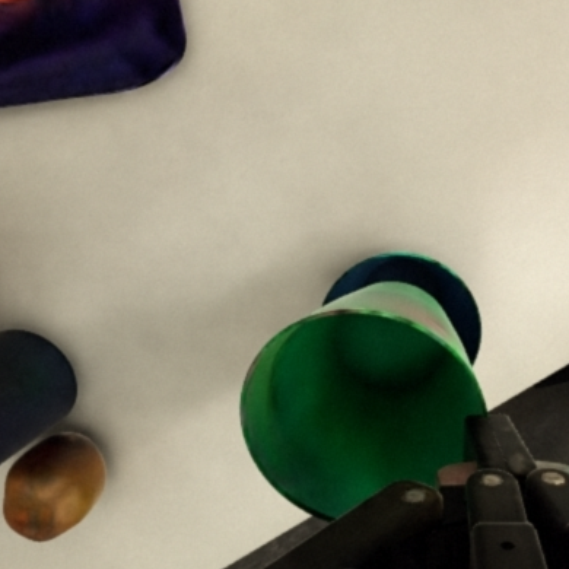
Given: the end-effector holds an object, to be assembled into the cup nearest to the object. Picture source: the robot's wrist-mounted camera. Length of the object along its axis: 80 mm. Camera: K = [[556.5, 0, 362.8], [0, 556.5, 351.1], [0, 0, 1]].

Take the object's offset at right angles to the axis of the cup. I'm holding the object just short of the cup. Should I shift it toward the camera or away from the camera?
I should shift it away from the camera.
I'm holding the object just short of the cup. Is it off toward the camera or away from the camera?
It's off toward the camera.
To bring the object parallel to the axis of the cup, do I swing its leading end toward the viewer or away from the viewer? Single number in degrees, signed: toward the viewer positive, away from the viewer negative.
-4
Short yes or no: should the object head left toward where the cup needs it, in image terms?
No
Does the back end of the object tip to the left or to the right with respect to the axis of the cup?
Left
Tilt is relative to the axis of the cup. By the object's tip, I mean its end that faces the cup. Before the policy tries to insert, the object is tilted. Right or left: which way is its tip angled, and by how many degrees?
Right, 5 degrees
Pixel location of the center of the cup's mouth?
(398, 335)
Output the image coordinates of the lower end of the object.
(392, 338)
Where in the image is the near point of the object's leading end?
(394, 281)
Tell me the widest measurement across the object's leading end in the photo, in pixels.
118 px
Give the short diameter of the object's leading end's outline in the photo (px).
109 px
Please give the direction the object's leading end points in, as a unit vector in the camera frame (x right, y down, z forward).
[0.16, -0.38, 0.91]
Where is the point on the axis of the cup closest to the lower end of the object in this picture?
(398, 348)
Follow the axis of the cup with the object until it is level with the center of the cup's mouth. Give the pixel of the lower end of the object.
(393, 325)
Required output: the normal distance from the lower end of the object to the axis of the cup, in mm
5.6 mm
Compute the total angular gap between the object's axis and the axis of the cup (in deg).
7 deg
